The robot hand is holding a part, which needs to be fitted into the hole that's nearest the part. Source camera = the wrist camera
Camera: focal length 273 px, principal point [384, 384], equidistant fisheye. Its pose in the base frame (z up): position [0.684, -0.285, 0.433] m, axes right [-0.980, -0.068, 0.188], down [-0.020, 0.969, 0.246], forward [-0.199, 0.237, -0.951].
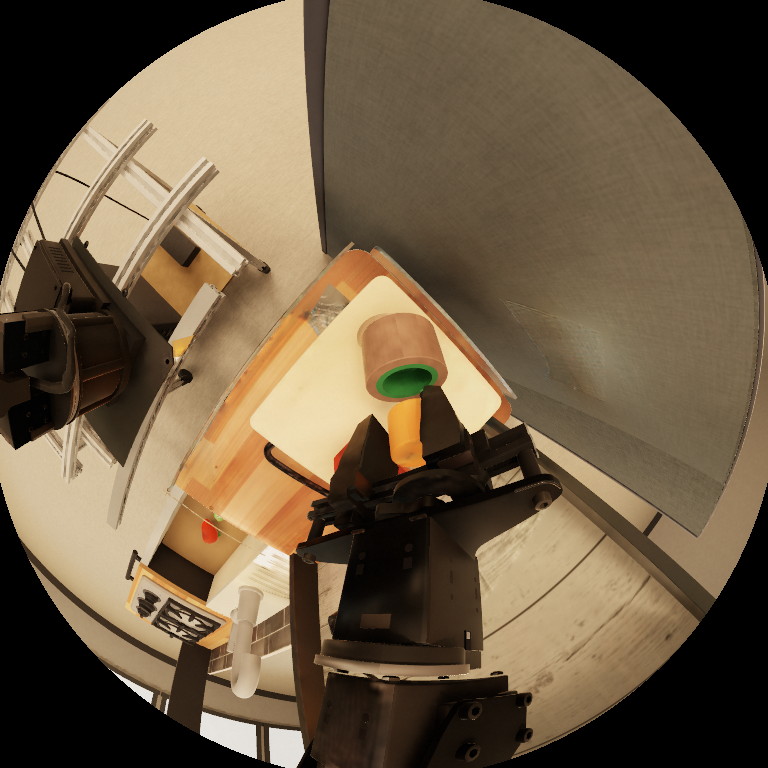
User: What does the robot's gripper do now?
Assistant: Swing the part's back end 14 degrees farther from the camera, pivoting on its leading end. Shift the part 0.8 mm right and 2.6 mm closer to the camera. Then guide it straight in.
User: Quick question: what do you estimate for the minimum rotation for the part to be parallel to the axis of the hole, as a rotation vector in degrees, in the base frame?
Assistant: [-13, -4, 3]
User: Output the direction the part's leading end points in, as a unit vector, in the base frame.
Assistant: [-0.05, -0.51, -0.86]
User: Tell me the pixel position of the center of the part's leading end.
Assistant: [412, 414]
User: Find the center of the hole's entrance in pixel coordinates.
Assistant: [407, 382]
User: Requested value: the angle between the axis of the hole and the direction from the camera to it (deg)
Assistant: 59 degrees
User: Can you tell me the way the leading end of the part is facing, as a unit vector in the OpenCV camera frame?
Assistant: [-0.08, -0.70, 0.71]
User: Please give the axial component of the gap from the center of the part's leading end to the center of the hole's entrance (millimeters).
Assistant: 18.2 mm
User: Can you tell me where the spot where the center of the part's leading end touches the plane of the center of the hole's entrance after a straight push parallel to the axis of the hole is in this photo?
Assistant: [406, 385]
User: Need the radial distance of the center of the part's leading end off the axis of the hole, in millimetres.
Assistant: 2.8 mm
